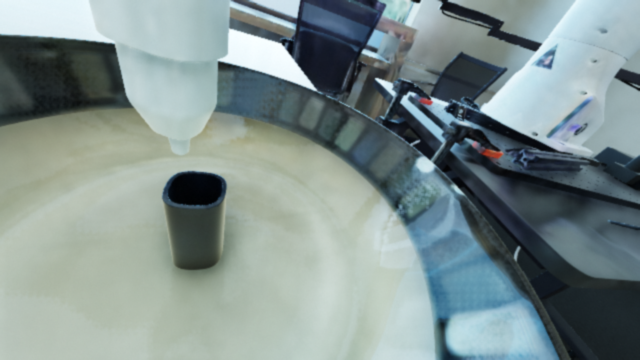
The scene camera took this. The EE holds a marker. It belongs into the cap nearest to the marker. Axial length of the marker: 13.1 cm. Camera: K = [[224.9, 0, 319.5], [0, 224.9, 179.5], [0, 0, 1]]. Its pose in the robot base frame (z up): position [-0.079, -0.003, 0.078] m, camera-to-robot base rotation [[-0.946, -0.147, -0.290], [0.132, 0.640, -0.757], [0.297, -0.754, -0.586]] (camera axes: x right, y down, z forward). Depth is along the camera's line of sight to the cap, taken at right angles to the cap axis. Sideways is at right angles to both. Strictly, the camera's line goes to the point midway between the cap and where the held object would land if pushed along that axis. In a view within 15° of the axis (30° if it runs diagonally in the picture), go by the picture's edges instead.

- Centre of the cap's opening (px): (196, 188)
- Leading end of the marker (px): (181, 153)
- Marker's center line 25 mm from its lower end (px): (170, 43)
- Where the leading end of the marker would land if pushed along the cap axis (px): (184, 203)
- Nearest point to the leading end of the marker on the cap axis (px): (195, 140)

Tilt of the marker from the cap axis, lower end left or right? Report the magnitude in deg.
Right, 1°

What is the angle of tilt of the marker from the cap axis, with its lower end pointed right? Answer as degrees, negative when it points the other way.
+1

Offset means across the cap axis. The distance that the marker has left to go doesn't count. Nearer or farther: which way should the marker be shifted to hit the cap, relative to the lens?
Farther

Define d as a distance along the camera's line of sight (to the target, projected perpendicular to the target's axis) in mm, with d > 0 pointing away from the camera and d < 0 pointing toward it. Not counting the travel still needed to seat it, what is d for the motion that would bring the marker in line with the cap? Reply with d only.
6.1

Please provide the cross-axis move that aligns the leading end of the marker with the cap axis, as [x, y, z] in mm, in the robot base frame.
[-1.5, -6.8, 0.0]

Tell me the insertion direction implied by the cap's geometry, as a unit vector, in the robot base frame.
[0.00, 0.00, -1.00]

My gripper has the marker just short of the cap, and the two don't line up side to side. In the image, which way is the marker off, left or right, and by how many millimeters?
Left, 3.4 mm

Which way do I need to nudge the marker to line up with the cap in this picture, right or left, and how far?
Right, 3.4 mm

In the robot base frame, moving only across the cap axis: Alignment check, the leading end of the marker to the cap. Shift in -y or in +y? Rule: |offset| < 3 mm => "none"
-y
